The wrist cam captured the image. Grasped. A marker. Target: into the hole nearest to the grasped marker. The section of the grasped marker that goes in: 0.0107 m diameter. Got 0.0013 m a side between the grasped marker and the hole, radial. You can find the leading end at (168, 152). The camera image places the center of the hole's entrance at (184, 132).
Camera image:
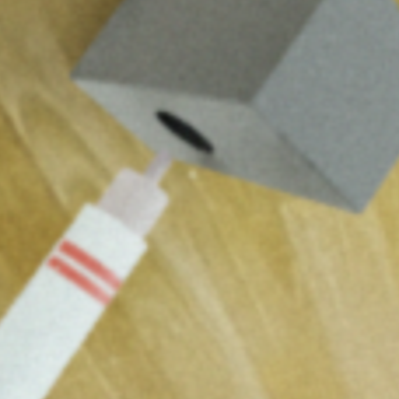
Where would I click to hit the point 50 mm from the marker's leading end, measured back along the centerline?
(14, 370)
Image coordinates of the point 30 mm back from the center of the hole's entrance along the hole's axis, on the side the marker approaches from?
(92, 262)
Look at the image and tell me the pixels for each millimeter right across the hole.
5.3
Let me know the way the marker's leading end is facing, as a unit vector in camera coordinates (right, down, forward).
[0.58, -0.80, 0.15]
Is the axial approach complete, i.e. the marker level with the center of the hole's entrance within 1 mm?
no
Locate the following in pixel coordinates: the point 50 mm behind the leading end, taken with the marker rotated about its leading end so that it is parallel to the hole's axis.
(15, 368)
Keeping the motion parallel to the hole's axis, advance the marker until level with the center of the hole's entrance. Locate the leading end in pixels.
(181, 134)
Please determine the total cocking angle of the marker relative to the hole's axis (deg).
3°
